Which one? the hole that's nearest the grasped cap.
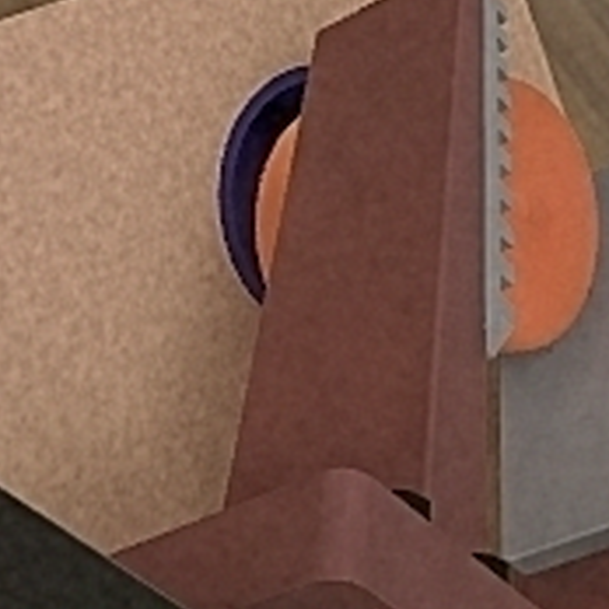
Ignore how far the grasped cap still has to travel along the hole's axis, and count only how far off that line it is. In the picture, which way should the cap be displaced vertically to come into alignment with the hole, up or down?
Up

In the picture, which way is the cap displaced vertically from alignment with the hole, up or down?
Down

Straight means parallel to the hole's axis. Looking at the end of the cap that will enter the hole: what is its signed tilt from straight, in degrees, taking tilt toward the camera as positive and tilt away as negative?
9°

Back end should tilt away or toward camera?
toward

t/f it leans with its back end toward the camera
false

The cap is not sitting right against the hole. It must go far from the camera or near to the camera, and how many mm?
Far from the camera, by 6.8 mm.
